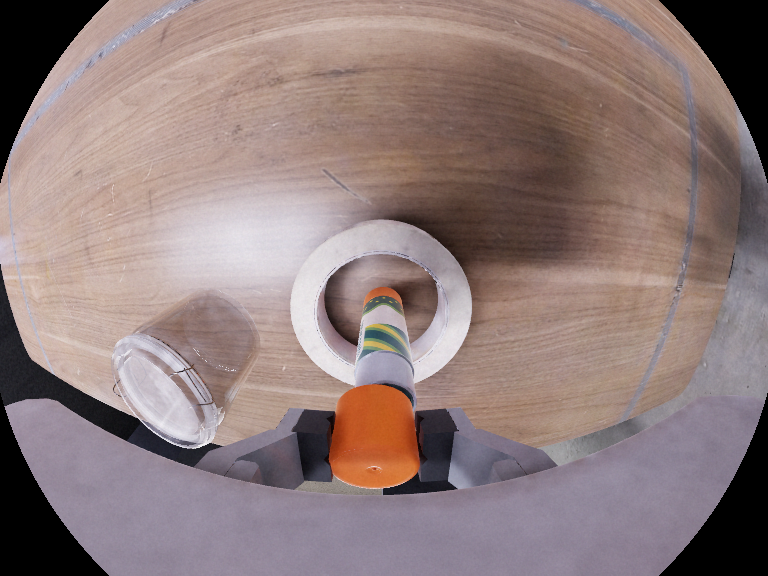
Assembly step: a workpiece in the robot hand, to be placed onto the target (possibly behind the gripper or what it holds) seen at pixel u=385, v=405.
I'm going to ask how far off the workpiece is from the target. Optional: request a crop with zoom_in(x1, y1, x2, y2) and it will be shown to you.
zoom_in(280, 330, 470, 520)
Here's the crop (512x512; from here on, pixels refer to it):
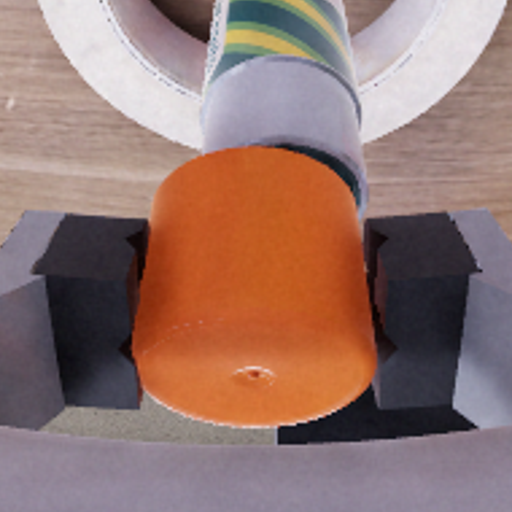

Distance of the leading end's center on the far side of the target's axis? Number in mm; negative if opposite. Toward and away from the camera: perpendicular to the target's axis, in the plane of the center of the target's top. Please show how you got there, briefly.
Leading end at [253, 220], target at [282, 202]
Gap along the axis ≈ 8.2 mm
Pushed straight on, it lands at [255, 178]
Its miss has a component of 23.6 px to the near side
Scale that way ≈ 5.07 px/mm
Offset = 23.6 / 5.07 = 4.7 mm
Final answer: -4.7

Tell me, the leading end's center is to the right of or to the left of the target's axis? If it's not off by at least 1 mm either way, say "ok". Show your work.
Leading end at [253, 220], target at [282, 202]
Gap along the axis ≈ 8.2 mm
Pushed straight on, it lands at [255, 178]
Its miss has a component of 28.0 px left
Scale that way ≈ 7.18 px/mm
Offset = 28.0 / 7.18 = 3.9 mm
Final answer: left

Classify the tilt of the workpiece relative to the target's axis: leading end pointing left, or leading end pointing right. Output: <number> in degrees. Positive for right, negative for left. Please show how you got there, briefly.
Leading end at [253, 220]
20 mm back along its center line: [253, 347]
If it were straight, that would be at [251, 344]
The difference has a component of 2.4 px right
At about 9.18 px/mm, that's 2.4 / 9.18 = 0.3 mm
Its back end leans asin(0.3 / 20) = 1° that way, so its leading end points left
Final answer: -1

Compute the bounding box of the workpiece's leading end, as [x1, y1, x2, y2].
[151, 146, 356, 280]

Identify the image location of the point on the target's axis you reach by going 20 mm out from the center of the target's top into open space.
[285, 312]

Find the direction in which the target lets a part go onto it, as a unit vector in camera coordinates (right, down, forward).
[-0.01, -0.34, 0.94]

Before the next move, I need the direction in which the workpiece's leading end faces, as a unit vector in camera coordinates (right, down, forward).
[-0.02, -0.37, 0.93]

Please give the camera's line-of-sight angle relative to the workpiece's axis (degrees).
48°

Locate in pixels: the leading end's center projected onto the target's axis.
[283, 243]
